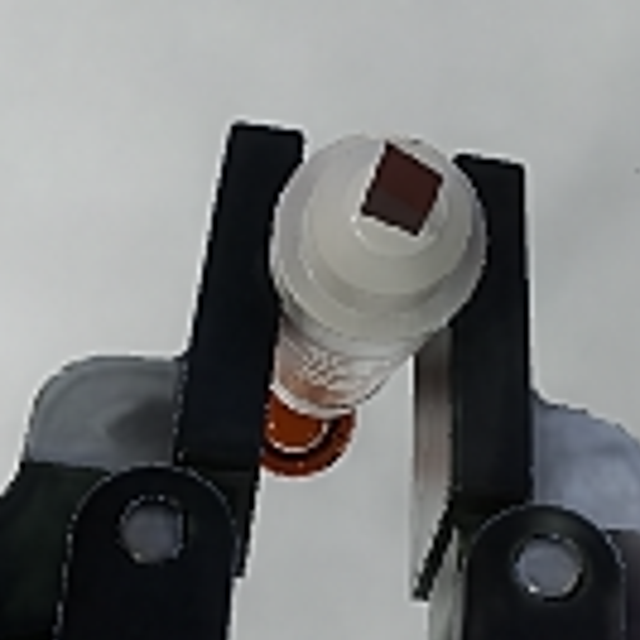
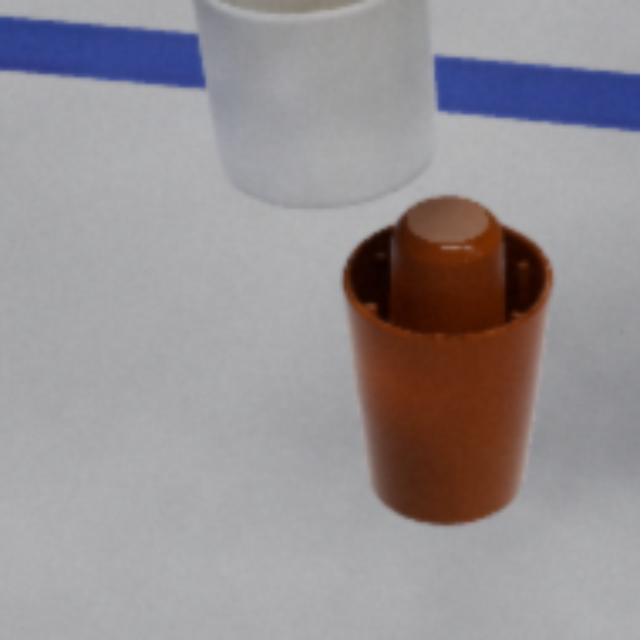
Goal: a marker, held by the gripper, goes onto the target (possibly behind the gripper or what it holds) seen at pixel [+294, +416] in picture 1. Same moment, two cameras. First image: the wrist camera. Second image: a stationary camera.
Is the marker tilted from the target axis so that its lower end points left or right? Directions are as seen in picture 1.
Left
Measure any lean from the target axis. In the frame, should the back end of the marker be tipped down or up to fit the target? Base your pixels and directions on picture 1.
down
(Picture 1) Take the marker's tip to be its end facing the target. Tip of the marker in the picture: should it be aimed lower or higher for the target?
higher
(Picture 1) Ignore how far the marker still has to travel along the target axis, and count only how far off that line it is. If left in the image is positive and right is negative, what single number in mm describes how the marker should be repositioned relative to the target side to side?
+4.1 mm
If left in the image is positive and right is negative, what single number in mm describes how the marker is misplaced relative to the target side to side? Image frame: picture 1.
-4.1 mm
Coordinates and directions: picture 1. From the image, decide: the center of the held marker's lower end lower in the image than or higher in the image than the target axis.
Higher
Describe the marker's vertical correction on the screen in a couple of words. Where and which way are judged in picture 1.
Move it down
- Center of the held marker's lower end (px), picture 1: [323, 353]
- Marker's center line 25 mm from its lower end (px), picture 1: [333, 333]
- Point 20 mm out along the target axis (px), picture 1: [293, 415]
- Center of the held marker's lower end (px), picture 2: [328, 150]
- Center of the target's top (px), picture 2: [447, 220]
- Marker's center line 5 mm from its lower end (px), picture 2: [322, 94]
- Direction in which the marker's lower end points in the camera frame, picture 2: [0.07, 0.70, 0.71]
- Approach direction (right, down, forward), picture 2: [0.01, 0.68, 0.73]
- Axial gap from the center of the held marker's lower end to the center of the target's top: 5.7 mm
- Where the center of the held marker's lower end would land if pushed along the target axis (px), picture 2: [331, 209]
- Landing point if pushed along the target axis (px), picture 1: [323, 355]
